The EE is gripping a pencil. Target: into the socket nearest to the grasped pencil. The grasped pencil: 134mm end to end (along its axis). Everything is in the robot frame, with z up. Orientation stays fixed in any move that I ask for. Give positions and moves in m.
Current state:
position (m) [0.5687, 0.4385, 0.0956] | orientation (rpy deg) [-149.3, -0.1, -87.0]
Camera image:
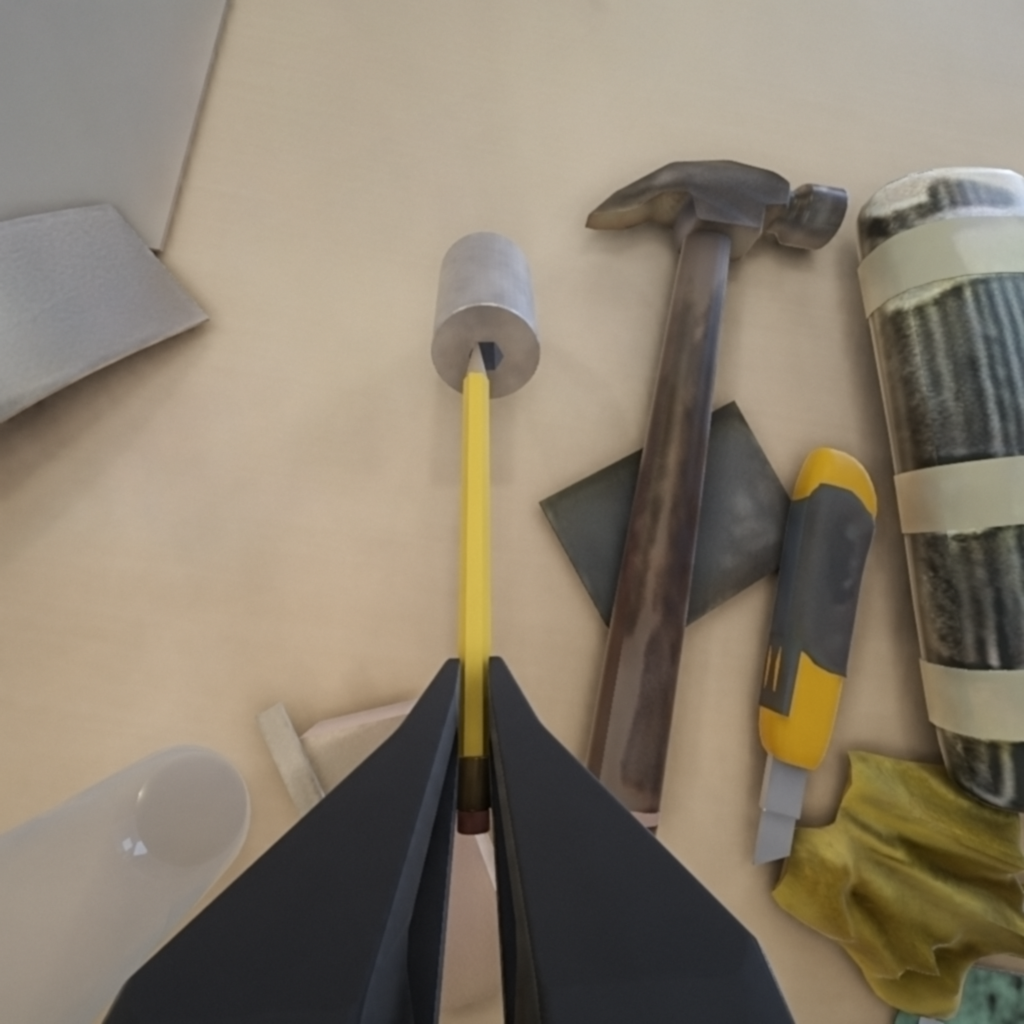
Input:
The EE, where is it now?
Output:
[0.5687, 0.4385, 0.0956]
